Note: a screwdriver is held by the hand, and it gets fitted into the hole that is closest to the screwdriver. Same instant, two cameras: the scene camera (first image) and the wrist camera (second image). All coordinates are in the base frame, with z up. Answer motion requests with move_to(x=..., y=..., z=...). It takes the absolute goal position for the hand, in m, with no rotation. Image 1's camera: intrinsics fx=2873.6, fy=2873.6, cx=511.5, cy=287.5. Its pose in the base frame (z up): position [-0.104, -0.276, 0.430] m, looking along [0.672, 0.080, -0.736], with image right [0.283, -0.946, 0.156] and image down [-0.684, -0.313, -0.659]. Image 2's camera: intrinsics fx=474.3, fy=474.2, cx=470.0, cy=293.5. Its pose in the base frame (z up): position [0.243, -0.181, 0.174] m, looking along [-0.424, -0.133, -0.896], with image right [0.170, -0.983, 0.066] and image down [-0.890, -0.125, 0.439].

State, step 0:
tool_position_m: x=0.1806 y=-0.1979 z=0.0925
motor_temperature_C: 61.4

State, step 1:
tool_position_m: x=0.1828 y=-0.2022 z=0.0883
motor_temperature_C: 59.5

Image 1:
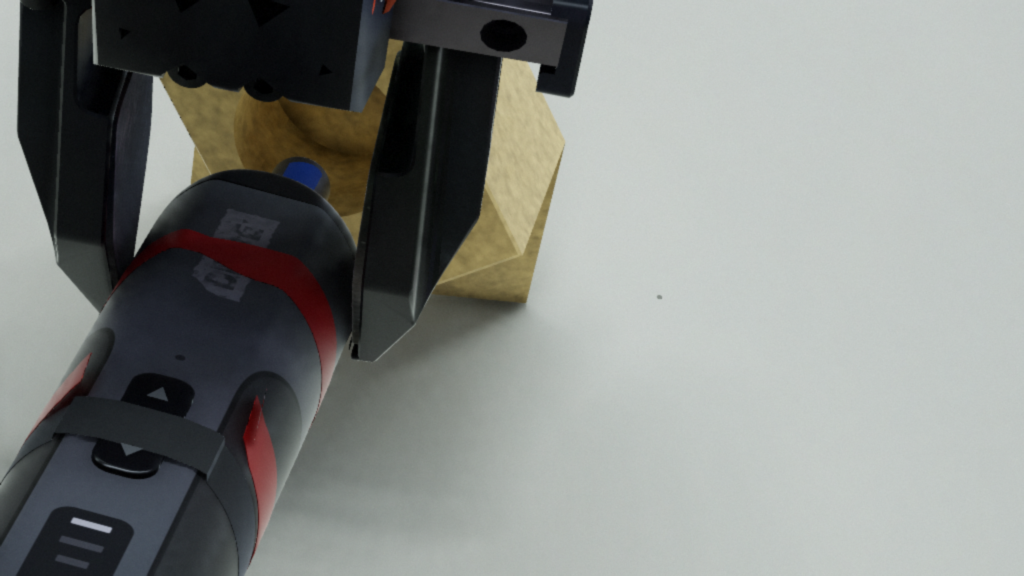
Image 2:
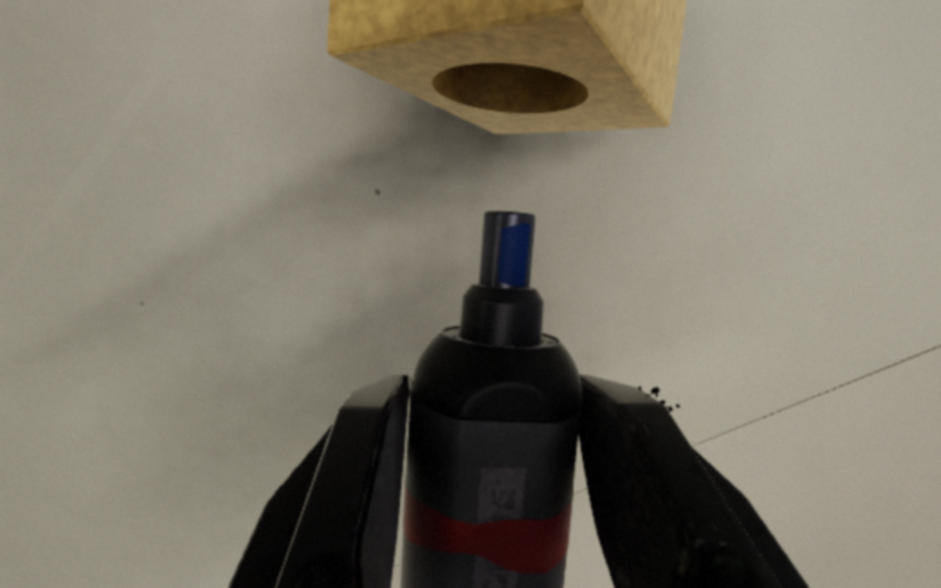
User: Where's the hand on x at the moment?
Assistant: 0.1828
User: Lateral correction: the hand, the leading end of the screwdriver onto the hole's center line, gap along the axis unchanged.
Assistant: move_to(x=0.1818, y=-0.2003, z=0.0856)
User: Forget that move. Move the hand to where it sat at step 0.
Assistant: move_to(x=0.1806, y=-0.1979, z=0.0925)
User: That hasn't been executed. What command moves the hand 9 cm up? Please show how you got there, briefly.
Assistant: Now at x=0.1828 y=-0.2022 z=0.0883
Move by x=0.0000 y=0.0000 z=0.0900
x: 0.1828 + 0.0000 = 0.1828
y: -0.2022 + 0.0000 = -0.2022
z: 0.0883 + 0.0900 = 0.1783
Final answer: move_to(x=0.1828, y=-0.2022, z=0.1783)
